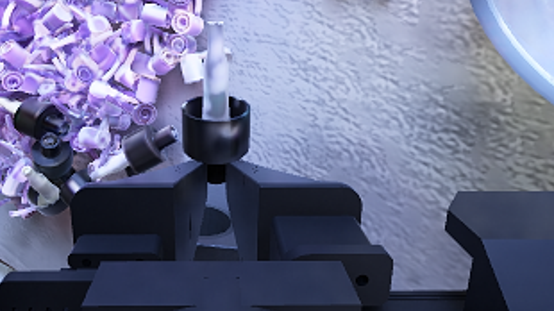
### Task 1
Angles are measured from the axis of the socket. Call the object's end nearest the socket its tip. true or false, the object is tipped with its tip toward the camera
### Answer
false

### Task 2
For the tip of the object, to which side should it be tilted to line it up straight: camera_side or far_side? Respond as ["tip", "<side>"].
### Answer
["tip", "camera_side"]

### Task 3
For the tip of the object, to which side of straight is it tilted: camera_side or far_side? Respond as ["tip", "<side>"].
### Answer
["tip", "far_side"]

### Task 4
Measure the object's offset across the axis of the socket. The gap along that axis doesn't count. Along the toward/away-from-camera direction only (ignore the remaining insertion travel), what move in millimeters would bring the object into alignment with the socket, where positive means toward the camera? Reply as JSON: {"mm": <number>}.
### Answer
{"mm": -16.2}

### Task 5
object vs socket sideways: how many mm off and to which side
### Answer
4.9 mm, right

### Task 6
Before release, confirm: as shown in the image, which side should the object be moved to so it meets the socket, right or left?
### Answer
Left

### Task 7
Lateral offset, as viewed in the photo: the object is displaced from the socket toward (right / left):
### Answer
Right

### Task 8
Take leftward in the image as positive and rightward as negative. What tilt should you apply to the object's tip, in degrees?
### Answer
6°

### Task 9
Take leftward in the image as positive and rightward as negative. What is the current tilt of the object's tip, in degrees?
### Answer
-6°
